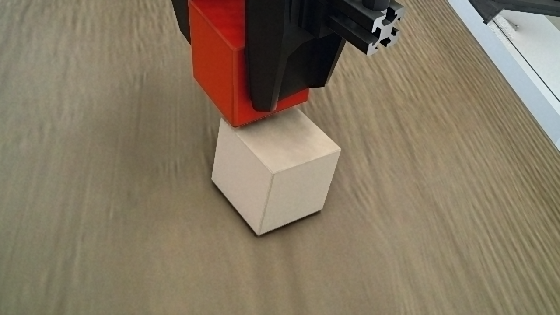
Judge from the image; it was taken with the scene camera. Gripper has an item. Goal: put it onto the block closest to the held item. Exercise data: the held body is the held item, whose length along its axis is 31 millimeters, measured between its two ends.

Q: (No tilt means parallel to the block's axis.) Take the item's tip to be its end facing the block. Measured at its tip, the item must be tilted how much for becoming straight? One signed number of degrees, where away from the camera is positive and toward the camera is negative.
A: -8°
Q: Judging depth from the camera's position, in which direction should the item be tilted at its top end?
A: Away from the camera's position
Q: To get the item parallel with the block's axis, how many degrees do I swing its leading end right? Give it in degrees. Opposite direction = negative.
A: -7
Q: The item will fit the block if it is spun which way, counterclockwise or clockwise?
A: counterclockwise
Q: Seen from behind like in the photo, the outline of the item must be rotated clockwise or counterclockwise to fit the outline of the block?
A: counterclockwise
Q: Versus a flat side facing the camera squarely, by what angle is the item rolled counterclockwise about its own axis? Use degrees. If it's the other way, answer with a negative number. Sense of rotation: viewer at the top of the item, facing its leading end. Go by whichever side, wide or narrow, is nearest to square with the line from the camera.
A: 31
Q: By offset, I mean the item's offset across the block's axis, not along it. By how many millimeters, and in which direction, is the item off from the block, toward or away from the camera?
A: 12.8 mm away from the camera
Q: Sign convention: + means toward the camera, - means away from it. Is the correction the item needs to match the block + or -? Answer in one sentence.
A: The correction is +.
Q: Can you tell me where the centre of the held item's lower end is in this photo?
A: [250, 88]
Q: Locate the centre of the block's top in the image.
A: [281, 132]
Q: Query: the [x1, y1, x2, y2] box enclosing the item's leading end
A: [192, 52, 309, 130]
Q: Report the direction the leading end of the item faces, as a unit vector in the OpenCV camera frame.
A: [-0.05, 0.68, 0.73]
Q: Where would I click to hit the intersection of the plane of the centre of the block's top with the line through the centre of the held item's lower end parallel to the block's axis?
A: [247, 101]
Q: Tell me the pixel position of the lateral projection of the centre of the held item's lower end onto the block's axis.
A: [284, 119]
